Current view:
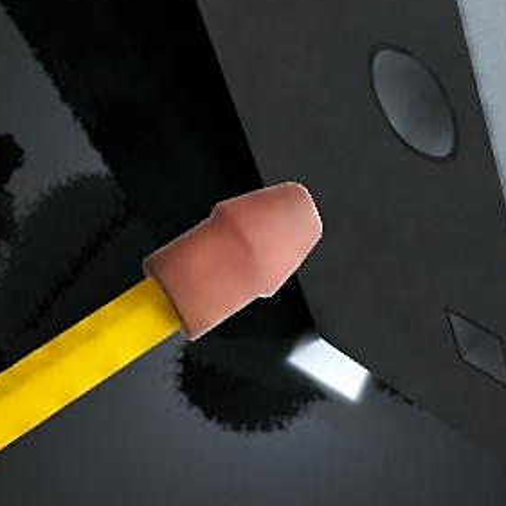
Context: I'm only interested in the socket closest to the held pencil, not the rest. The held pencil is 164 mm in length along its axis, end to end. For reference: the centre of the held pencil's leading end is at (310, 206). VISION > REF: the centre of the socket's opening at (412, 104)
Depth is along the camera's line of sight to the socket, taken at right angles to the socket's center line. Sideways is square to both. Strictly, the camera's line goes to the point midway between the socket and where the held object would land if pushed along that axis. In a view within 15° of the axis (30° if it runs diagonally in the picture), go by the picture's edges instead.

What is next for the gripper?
Tilt the held pencil's tail end 3.3° down in the image and 7.7° closer to the camera, pivoting on its leading end. Shift the held pencil 2.8 mm up in the image and 2.9 mm closer to the camera. Then guide it straight in.
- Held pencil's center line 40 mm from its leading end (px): (39, 385)
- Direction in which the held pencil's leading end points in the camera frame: [0.82, -0.48, 0.32]
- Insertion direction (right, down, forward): [0.76, -0.48, 0.45]
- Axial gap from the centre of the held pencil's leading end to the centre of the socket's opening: 20.0 mm
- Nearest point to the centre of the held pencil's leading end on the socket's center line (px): (304, 183)
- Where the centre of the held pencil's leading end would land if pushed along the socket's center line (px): (415, 126)
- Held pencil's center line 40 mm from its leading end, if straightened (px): (51, 401)
